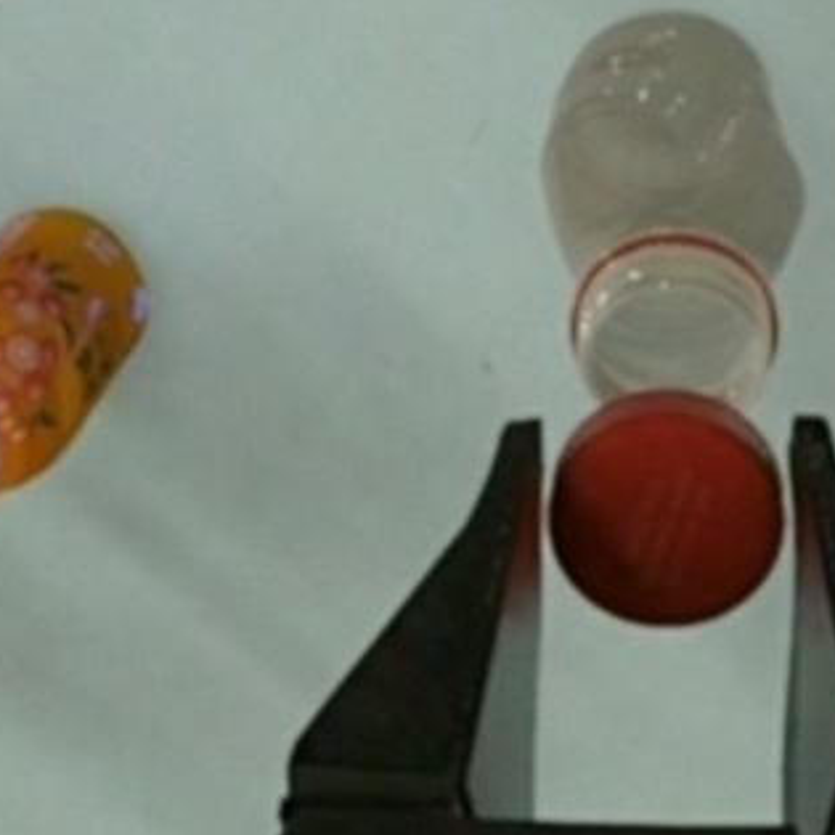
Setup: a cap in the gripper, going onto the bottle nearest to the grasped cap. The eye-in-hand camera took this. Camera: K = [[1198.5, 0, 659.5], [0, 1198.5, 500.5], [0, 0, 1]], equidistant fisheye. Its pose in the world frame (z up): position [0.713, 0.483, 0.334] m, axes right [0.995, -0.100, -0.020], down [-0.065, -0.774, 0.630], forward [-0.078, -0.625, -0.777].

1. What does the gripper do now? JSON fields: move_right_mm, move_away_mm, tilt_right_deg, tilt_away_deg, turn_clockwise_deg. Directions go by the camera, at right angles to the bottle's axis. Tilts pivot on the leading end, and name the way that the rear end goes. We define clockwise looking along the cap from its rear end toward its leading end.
{"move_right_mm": 0.7, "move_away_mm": -10.1, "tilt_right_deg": 1, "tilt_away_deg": 13, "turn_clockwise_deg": 0}
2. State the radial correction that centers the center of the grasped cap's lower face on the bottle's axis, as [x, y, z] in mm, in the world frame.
[1.8, 9.9, 0.0]
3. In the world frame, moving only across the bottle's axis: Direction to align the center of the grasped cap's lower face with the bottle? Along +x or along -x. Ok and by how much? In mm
1.8 mm +x
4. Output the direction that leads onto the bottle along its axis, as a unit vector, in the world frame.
[0.00, 0.00, -1.00]
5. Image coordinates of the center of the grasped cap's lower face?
x=667, y=498
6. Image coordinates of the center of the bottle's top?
x=673, y=365
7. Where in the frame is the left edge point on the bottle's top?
x=579, y=363
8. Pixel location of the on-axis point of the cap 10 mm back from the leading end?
x=665, y=524
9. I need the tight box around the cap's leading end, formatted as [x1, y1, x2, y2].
[550, 387, 784, 599]
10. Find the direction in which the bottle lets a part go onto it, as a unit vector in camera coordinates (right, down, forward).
[0.02, -0.63, 0.78]
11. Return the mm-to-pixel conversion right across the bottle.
5.4
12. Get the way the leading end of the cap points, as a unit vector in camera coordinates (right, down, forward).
[0.03, -0.43, 0.90]
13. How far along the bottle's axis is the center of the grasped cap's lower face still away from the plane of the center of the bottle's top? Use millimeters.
26.4 mm
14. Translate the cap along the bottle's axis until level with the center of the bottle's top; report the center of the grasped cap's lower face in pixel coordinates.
x=669, y=410
